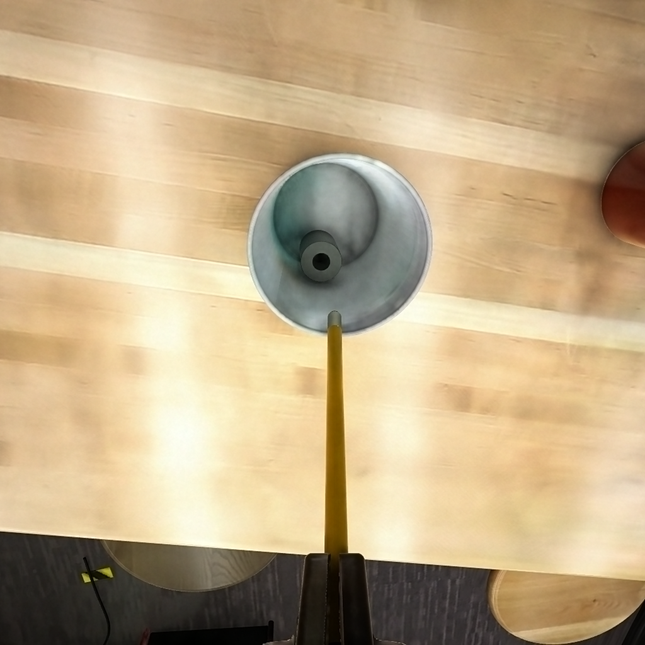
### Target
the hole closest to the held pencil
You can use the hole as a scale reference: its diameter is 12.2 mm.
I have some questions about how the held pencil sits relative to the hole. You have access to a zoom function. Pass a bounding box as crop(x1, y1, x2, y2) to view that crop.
crop(240, 220, 390, 370)
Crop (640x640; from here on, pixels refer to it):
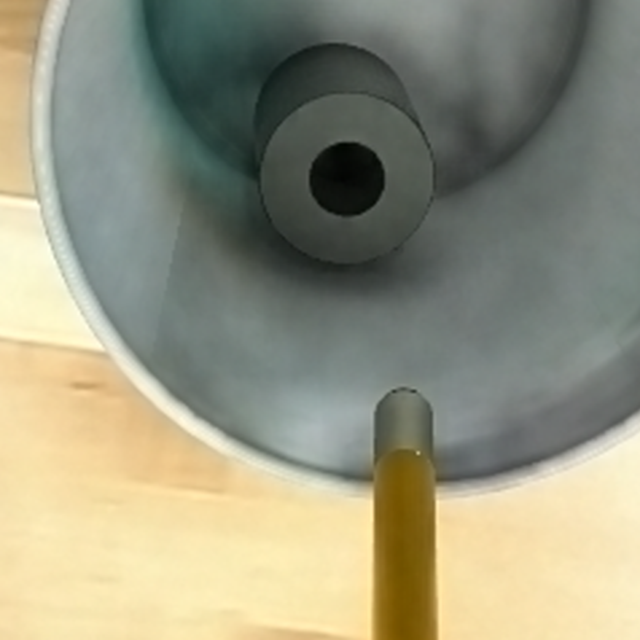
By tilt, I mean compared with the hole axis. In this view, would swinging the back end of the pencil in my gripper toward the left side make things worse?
Yes
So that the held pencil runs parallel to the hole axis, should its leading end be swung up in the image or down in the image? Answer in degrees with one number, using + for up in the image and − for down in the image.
-12
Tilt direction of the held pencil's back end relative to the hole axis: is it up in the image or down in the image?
down
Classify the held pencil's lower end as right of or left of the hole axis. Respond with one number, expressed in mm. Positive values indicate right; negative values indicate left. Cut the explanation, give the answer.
2
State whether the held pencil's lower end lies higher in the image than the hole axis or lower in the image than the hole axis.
lower
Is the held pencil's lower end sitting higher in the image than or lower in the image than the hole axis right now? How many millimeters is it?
9 mm lower
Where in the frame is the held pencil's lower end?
(403, 406)
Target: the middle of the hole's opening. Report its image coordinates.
(347, 179)
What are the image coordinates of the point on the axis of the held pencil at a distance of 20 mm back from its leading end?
(404, 498)
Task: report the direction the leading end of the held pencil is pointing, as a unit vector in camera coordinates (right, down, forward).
[0.02, -0.54, 0.84]
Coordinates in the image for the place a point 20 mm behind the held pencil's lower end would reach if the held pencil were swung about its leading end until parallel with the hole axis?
(418, 466)
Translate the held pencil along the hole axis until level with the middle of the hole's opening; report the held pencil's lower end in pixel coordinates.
(360, 231)
